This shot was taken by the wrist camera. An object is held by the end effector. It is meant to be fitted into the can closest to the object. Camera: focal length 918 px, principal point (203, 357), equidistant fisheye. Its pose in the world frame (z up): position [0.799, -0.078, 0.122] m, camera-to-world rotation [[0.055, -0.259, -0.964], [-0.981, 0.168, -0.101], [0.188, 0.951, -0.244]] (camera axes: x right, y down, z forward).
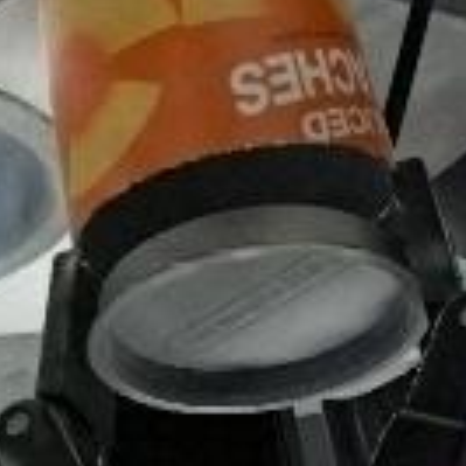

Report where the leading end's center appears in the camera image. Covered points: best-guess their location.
(254, 298)

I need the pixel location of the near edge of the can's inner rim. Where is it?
(223, 151)

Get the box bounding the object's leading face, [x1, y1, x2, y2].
[99, 205, 407, 369]

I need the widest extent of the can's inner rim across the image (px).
321

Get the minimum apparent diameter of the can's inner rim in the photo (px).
123

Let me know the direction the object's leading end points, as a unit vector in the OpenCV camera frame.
[-0.11, -0.89, 0.45]

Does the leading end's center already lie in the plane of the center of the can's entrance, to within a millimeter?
No

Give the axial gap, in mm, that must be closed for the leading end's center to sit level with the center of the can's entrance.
13.8 mm

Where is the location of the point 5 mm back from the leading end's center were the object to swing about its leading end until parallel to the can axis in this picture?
(260, 323)

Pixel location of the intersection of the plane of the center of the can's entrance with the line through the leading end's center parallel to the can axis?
(240, 233)

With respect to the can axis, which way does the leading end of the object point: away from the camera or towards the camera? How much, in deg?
13° away

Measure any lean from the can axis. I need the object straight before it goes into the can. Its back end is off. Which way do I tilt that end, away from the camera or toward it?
Away from the camera.

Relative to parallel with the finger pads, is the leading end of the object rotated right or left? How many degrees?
1° left

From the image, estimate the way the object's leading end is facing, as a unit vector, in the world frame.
[-0.21, -0.09, -0.97]

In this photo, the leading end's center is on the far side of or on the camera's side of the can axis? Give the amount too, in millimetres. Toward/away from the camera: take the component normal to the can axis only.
6.0 mm to the far side

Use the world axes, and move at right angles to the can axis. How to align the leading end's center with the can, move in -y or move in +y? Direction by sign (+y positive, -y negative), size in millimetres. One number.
+0.8

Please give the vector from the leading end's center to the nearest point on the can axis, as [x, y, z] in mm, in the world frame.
[6.0, 0.8, 0.0]

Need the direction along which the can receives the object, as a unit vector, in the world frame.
[0.00, 0.00, -1.00]
